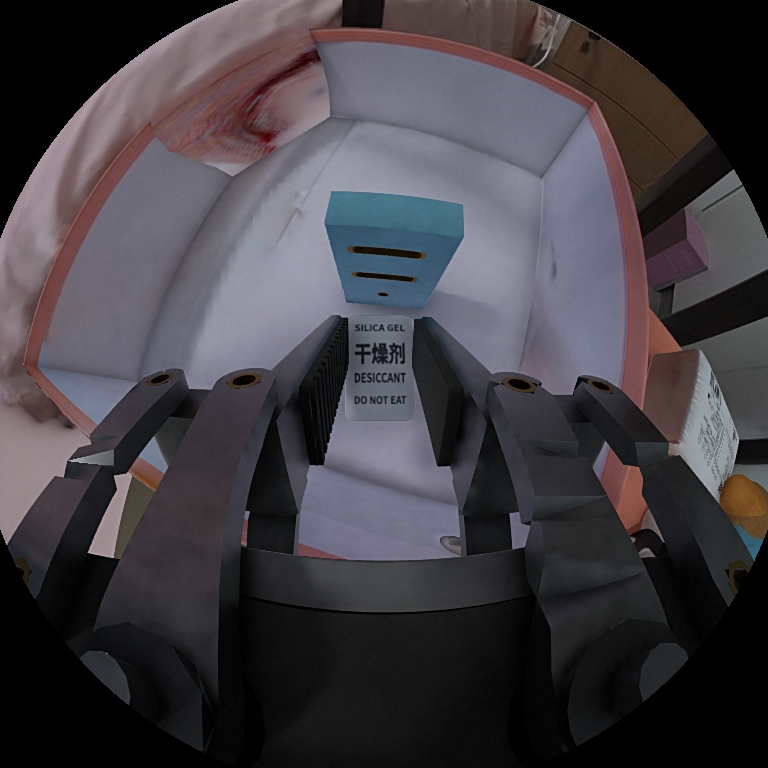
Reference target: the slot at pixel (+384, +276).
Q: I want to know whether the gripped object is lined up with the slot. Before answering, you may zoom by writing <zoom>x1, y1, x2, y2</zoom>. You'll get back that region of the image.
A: <zoom>240, 150, 510, 420</zoom>
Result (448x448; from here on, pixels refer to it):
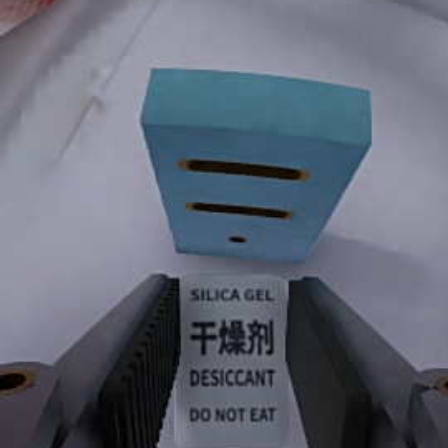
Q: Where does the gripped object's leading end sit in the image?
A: [232, 273]
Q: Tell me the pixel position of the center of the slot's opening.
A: [239, 210]
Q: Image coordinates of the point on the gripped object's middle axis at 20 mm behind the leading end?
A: [232, 349]
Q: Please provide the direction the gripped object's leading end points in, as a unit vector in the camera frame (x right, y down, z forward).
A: [-0.01, -0.99, 0.12]
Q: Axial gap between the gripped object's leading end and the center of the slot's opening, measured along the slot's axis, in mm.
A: 26.0 mm
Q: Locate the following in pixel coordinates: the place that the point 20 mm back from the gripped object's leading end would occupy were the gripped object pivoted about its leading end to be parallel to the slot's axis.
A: [225, 349]
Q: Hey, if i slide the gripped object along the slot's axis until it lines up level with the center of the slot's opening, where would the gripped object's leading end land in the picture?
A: [240, 185]
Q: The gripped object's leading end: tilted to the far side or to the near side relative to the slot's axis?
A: far side
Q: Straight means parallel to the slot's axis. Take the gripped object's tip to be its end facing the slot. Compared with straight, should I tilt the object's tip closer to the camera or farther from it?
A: Closer to the camera.
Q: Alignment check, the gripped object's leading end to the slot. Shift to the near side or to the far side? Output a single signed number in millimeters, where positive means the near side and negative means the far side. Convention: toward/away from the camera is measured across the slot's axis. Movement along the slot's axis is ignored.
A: -16.8
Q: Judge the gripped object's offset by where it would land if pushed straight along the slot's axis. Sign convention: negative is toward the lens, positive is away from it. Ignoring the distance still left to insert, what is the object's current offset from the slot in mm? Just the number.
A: -16.8
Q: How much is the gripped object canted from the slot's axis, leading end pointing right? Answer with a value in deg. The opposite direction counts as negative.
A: -5
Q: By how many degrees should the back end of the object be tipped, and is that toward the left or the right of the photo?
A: 5°, toward the left.
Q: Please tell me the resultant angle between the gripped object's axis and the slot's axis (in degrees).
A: 7
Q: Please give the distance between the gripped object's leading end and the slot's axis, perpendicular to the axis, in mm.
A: 16.8
